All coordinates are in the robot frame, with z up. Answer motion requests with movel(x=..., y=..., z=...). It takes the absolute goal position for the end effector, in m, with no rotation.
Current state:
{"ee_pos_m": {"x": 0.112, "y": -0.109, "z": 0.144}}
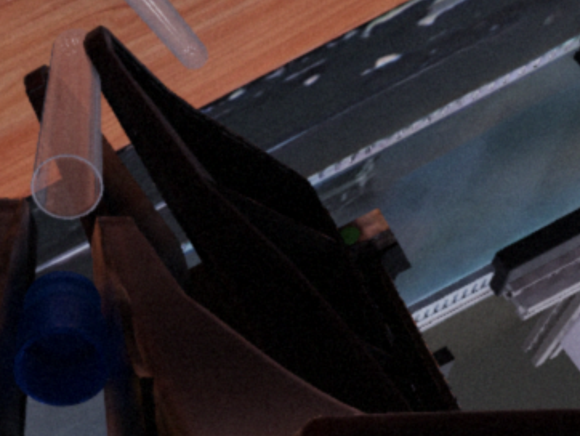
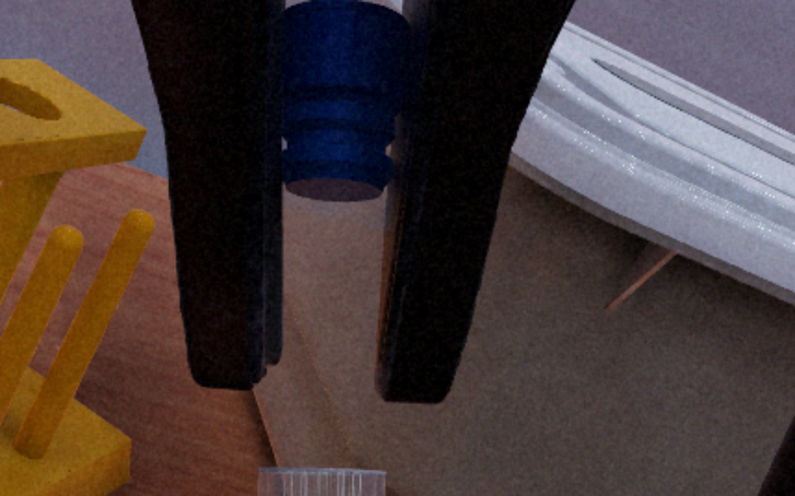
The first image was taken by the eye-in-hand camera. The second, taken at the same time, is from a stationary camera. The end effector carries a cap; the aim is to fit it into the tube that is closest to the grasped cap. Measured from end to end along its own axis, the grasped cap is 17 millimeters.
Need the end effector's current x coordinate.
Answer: 0.112 m
